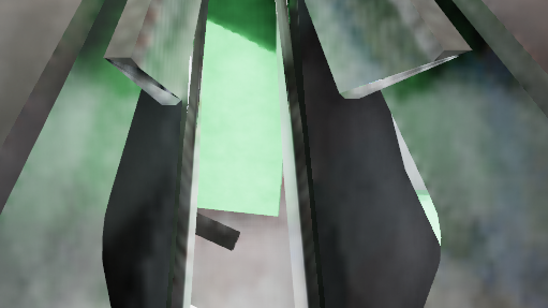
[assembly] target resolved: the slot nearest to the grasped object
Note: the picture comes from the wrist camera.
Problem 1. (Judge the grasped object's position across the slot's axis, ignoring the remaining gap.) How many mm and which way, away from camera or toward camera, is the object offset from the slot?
1.5 mm toward the camera.
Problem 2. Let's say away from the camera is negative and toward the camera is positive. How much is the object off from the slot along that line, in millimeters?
+1.5 mm
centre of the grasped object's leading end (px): (238, 204)
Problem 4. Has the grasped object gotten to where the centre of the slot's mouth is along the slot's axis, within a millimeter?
no
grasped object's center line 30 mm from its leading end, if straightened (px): (305, 42)
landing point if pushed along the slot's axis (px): (221, 243)
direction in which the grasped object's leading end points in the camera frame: [0.04, 0.73, 0.69]
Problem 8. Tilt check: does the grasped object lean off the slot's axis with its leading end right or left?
right
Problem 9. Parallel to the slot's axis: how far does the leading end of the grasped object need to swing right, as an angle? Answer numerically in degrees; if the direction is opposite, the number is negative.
-13
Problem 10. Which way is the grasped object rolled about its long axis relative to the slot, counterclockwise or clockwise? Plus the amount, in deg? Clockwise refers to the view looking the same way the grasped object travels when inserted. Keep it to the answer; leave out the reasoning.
counterclockwise, 13°
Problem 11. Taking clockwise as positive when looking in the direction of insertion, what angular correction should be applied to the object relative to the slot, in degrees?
13°
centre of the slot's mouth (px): (199, 224)
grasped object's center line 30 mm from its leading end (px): (242, 29)
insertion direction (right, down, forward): [-0.18, 0.68, 0.71]
